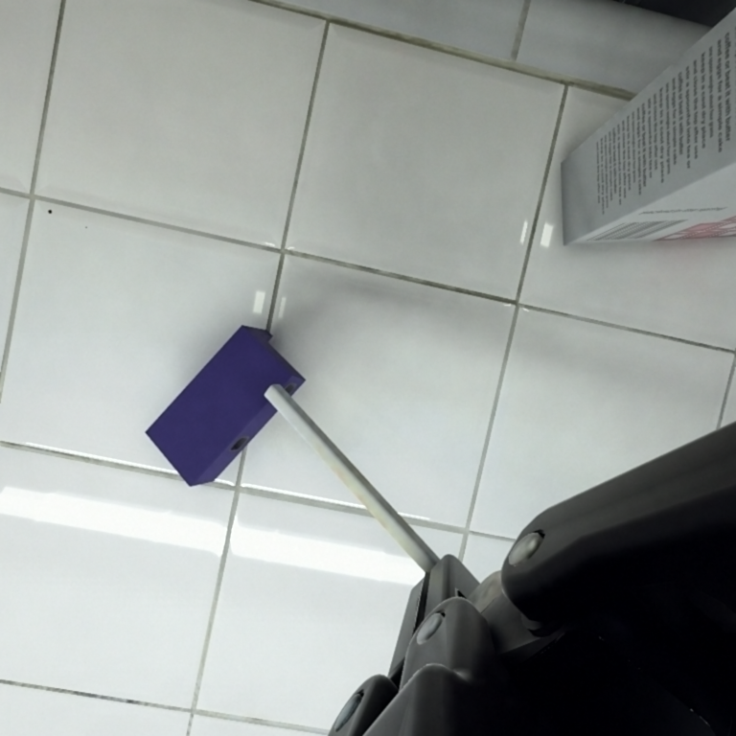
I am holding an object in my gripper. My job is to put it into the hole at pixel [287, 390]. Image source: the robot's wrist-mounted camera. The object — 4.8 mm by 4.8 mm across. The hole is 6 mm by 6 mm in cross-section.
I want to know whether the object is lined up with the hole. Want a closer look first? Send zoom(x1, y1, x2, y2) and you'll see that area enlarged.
zoom(210, 330, 340, 460)
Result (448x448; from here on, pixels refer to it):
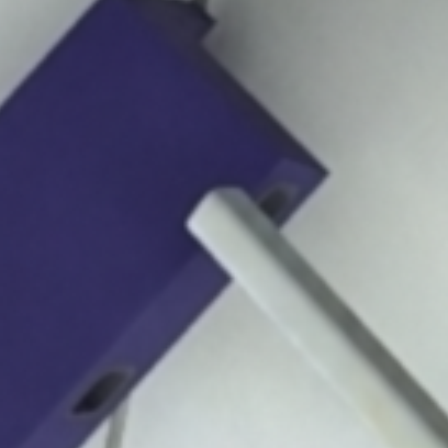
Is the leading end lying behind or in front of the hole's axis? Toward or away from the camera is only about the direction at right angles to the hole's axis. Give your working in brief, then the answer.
Leading end at (215, 208), hole at (267, 210)
Gap along the axis ≈ 2.7 mm
Pushed straight in, it lands at (196, 188)
Its miss has a component of 64.1 px toward the viewer
Scale that way ≈ 3.77 px/mm
Offset = 64.1 / 3.77 = 17.0 mm
Final answer: In front
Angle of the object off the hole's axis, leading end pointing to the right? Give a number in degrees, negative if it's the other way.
2
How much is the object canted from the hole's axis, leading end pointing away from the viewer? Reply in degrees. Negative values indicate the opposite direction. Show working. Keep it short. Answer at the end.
Leading end at (215, 208)
20 mm back along its center line: (356, 363)
If it were straight, that would be at (366, 363)
The difference has a component of 5.8 px toward the viewer
At about 2.53 px/mm, that's 5.8 / 2.53 = 2.3 mm
Its tail end leans asin(2.3 / 20) = 7° that way, so its leading end points away from the viewer
Final answer: 7
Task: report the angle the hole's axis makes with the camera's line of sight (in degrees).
70
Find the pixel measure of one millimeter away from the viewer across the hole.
3.3
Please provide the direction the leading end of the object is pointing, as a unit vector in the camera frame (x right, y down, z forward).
[-0.69, -0.64, 0.35]
